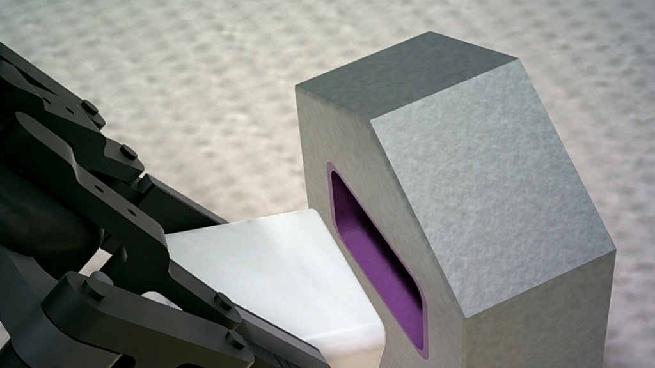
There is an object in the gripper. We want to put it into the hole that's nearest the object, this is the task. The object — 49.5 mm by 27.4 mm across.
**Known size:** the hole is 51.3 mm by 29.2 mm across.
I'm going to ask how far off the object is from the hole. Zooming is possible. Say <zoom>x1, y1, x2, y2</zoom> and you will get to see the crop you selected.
<zoom>180, 48, 500, 368</zoom>
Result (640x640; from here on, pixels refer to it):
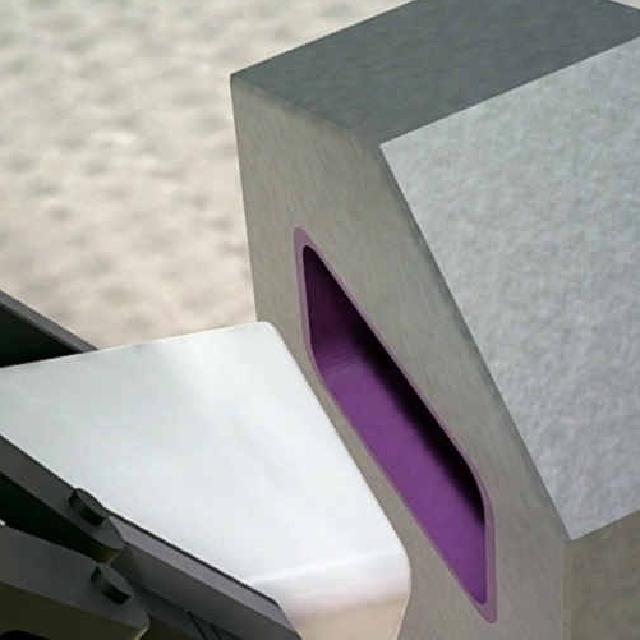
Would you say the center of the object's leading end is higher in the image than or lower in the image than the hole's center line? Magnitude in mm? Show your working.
Leading end at (320, 503), hole at (392, 422)
Gap along the axis ≈ 14.3 mm
Pushed straight in, it lands at (414, 461)
Its miss has a component of 43.9 px down in the image
Scale that way ≈ 7.4 px/mm
Offset = 43.9 / 7.4 = 5.9 mm
Answer: Lower, 5.9 mm
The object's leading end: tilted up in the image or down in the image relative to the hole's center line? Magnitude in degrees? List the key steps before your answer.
Leading end at (320, 503)
20 mm back along its center line: (183, 531)
If it were straight, that would be at (186, 563)
The difference has a component of 29.9 px up in the image
At about 7.62 px/mm, that's 29.9 / 7.62 = 3.9 mm
Its back end leans asin(3.9 / 20) = 11° that way, so its leading end points down in the image
Answer: Down, 11°
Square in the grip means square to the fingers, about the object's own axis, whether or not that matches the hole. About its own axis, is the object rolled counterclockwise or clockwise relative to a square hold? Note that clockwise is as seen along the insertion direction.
Clockwise
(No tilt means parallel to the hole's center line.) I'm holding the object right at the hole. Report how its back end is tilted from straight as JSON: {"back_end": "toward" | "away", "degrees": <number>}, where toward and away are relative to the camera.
{"back_end": "toward", "degrees": 10}
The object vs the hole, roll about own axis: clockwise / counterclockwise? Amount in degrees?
Clockwise, 1°
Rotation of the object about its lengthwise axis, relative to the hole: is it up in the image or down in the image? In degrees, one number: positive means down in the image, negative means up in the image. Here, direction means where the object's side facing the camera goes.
1
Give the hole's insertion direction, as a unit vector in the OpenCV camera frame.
[0.89, -0.38, 0.26]
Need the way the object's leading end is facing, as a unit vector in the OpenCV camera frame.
[0.90, -0.16, 0.41]
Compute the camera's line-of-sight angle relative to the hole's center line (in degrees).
74°
